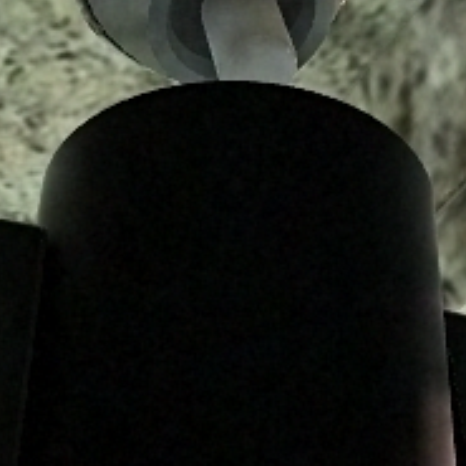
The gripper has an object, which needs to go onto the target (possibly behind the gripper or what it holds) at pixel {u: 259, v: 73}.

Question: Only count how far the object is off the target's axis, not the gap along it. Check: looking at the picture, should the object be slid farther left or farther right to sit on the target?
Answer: Farther right

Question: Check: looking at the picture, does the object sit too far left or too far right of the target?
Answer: Too far left

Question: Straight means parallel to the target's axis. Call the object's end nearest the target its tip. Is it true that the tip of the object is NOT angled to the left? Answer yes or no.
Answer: yes

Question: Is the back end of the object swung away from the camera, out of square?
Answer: Yes
